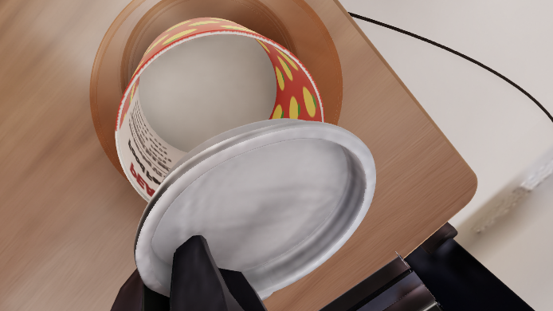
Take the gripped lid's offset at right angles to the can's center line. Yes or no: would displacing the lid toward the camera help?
Yes

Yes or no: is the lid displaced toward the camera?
No

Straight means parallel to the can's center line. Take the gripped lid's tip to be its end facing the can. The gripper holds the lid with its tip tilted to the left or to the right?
The tip is tilted to the left.

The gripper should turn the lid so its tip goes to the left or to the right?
So the tip goes to the right.

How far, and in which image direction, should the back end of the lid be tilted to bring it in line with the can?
6° to the left

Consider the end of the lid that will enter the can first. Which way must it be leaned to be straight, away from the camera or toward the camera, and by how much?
Away from the camera, 18°

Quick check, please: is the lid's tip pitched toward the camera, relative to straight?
Yes

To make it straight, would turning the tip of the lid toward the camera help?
No

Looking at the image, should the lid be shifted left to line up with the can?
Yes
